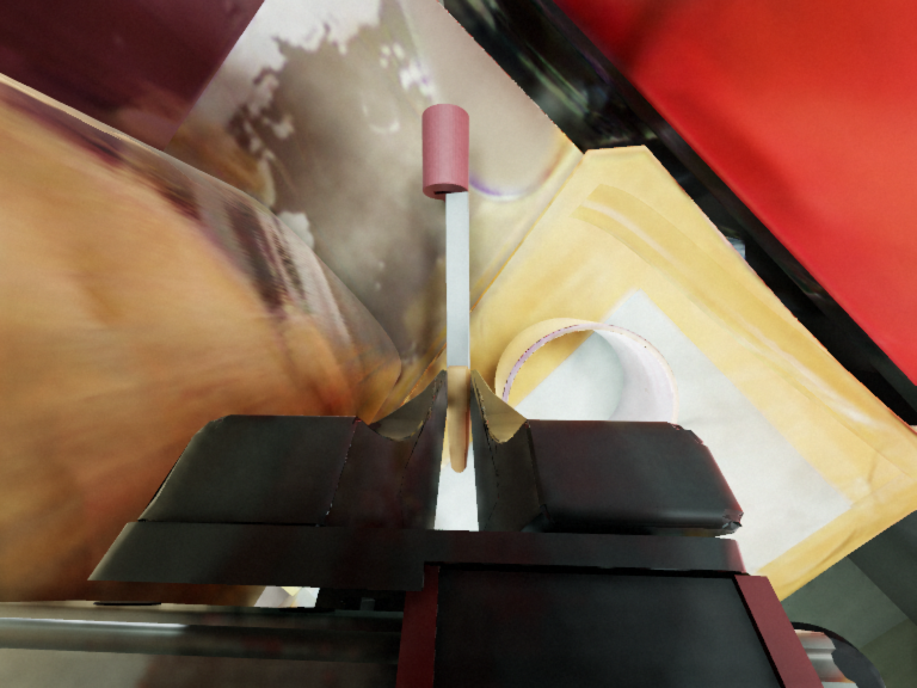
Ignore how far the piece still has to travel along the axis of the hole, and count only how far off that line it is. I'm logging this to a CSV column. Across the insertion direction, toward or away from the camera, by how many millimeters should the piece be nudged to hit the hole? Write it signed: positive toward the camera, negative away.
-5.0
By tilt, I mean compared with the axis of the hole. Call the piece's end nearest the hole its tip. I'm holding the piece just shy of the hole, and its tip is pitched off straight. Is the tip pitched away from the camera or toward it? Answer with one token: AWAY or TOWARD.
AWAY
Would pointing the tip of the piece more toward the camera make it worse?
No
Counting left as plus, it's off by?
-6.2 mm
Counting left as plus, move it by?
6.2 mm
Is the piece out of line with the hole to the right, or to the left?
right
